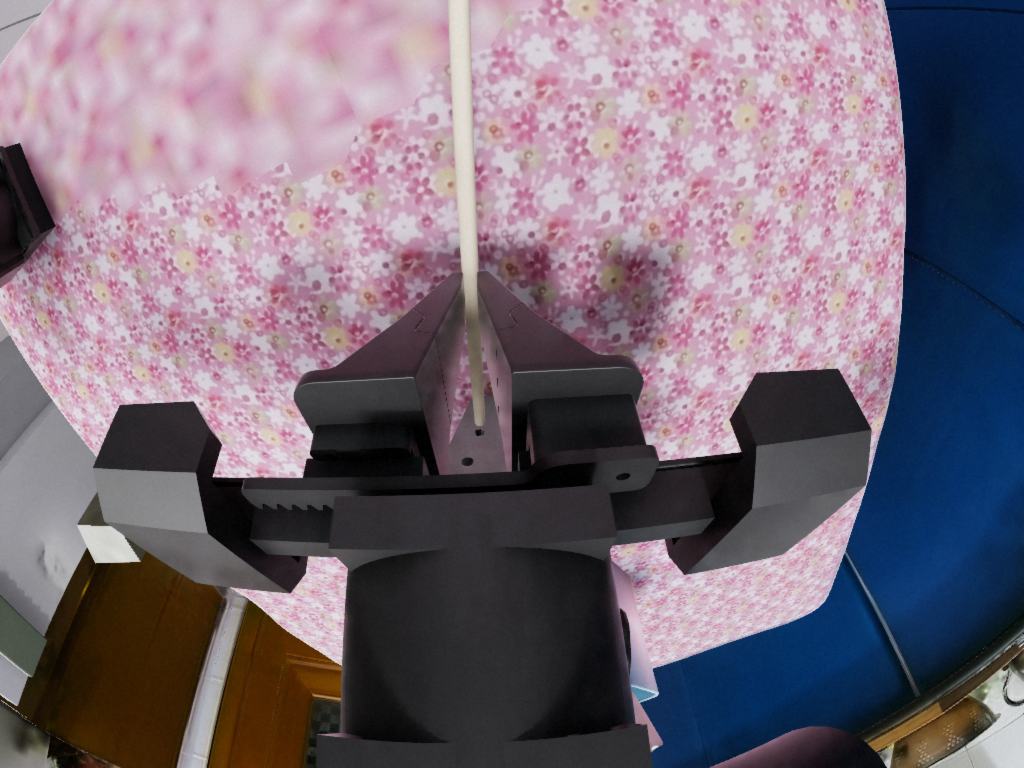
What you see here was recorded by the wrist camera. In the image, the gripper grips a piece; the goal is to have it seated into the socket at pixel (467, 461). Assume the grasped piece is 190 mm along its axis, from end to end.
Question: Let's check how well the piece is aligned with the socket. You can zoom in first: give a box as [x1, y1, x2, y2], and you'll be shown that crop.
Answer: [430, 350, 560, 480]
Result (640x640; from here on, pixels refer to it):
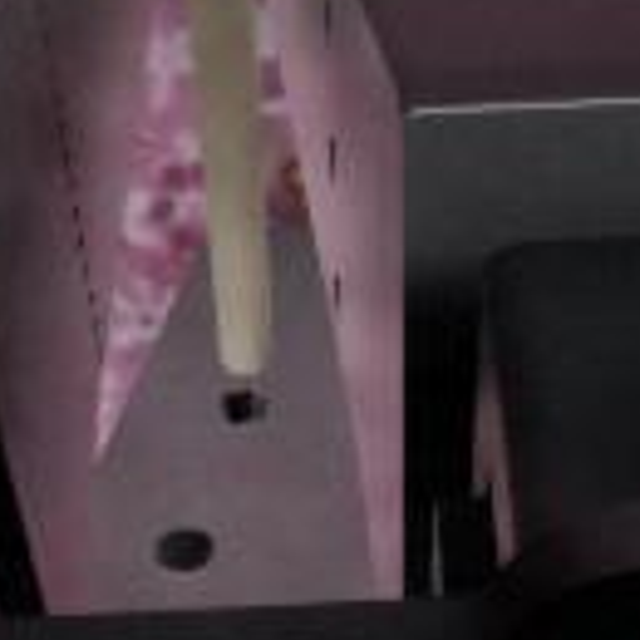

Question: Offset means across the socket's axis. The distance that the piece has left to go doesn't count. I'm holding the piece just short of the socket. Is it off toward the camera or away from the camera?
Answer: It's off away from the camera.

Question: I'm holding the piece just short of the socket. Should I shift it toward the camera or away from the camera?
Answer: I should shift it toward the camera.
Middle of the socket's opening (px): (183, 549)
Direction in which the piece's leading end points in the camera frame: [0.01, 0.82, 0.57]
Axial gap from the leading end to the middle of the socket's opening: 19.8 mm
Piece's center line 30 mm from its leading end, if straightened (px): (223, 61)
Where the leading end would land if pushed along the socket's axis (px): (261, 529)
